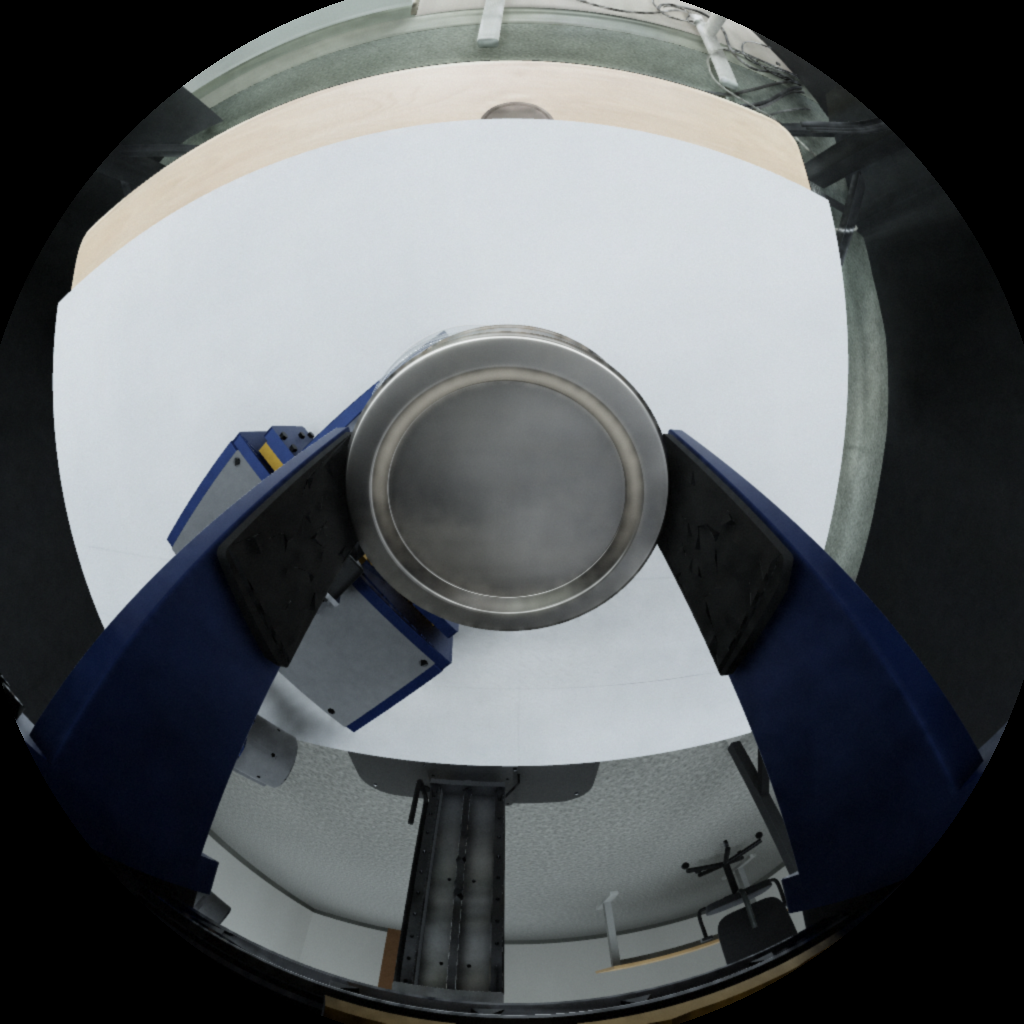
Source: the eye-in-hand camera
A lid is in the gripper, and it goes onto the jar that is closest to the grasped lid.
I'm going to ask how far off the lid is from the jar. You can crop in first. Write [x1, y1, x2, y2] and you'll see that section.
[190, 210, 700, 720]
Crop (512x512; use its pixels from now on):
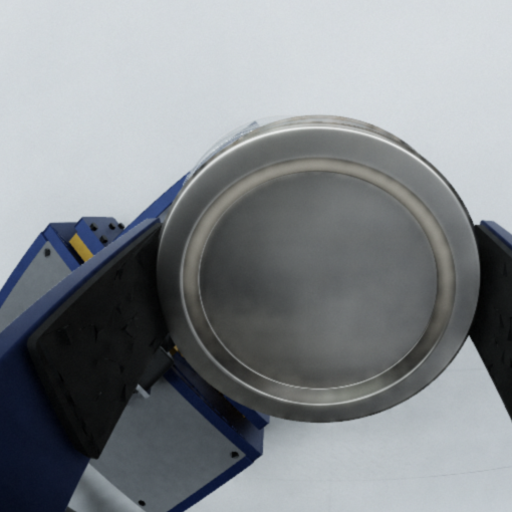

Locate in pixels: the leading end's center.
[319, 264]

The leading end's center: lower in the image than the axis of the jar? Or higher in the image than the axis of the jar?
Lower

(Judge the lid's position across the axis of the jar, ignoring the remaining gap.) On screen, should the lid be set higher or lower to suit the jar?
higher

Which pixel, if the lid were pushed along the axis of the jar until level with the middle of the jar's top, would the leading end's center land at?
[319, 257]

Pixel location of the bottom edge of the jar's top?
[278, 333]

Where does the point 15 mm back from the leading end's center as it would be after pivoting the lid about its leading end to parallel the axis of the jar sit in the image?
[318, 277]

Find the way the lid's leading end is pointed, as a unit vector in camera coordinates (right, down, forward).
[0.01, -0.47, 0.88]

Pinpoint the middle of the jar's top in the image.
[274, 229]

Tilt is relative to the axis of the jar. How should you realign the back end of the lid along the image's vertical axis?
Tilt it up

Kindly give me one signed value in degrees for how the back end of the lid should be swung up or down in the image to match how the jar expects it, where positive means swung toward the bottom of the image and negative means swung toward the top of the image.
-11°
